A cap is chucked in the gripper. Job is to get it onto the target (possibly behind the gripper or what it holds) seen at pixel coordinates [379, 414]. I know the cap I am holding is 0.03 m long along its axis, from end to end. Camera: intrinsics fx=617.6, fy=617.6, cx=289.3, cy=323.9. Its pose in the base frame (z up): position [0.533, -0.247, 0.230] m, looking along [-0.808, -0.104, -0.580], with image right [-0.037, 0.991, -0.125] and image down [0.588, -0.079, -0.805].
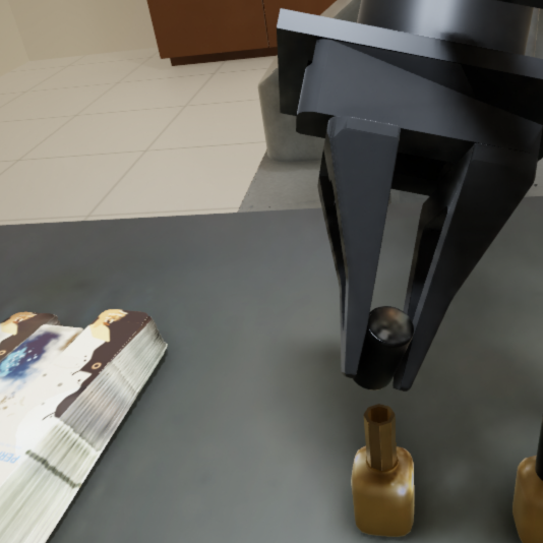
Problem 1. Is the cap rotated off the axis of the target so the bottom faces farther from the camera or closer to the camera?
farther
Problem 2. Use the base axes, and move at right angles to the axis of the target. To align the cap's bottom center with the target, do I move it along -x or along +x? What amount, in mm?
-x, 4 mm
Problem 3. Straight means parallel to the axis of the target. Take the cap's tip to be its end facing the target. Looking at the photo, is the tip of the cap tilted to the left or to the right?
To the left.
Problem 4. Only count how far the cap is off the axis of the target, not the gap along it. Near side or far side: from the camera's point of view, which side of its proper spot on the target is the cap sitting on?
Near side
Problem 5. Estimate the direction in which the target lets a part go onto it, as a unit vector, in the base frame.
[0.00, 0.00, -1.00]
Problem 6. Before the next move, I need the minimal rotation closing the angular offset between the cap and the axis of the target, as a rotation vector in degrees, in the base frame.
[14, -19, 0]
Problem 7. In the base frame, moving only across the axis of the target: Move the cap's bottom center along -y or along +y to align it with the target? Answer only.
+y
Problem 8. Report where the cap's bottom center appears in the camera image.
(370, 371)
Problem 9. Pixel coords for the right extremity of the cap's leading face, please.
(392, 373)
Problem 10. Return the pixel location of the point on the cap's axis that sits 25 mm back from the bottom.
(386, 332)
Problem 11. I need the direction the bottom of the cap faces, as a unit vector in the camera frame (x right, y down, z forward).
[-0.10, 0.56, 0.82]
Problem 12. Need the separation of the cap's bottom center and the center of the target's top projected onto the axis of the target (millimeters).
25 mm
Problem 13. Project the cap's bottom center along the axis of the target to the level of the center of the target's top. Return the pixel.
(373, 422)
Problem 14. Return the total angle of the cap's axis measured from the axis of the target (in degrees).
23.8°
